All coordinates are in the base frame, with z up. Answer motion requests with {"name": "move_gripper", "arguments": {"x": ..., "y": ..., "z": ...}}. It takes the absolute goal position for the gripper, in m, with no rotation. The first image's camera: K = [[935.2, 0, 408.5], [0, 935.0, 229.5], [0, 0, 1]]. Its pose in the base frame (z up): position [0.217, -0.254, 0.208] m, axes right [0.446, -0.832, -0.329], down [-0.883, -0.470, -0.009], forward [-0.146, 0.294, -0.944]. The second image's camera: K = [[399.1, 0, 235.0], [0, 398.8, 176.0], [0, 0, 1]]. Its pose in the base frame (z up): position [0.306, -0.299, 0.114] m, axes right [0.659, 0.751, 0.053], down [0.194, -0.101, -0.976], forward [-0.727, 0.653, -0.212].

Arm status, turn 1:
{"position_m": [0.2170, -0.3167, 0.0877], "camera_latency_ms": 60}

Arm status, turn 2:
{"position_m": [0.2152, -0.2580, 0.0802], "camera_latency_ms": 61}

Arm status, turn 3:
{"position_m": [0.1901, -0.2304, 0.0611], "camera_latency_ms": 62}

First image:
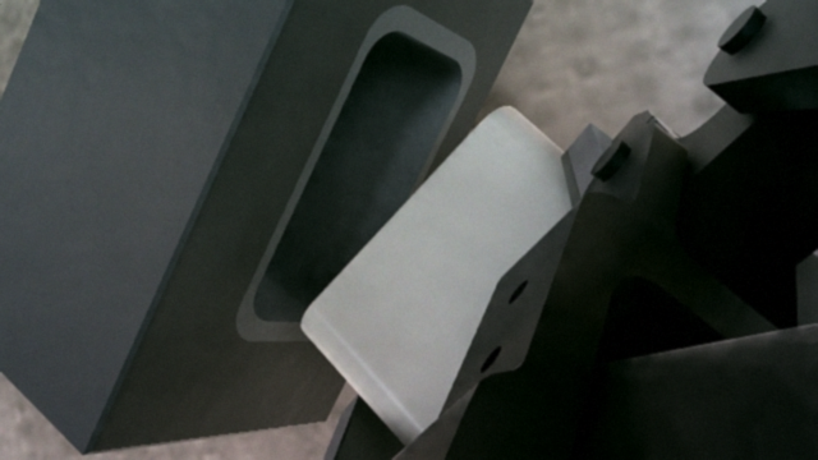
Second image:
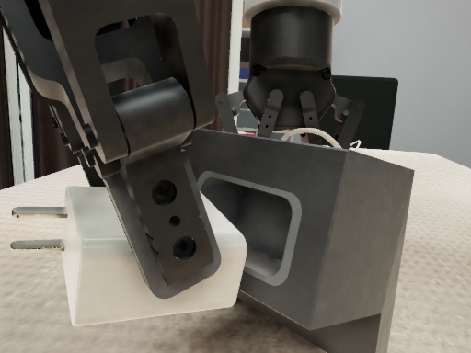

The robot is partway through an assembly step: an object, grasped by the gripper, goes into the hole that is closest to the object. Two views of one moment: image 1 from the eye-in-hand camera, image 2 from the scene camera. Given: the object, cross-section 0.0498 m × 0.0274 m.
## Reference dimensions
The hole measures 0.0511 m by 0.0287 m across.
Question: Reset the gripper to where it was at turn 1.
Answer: {"name": "move_gripper", "arguments": {"x": 0.2170, "y": -0.3167, "z": 0.0877}}

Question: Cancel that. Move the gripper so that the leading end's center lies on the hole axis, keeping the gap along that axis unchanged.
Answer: {"name": "move_gripper", "arguments": {"x": 0.1922, "y": -0.2284, "z": 0.0699}}
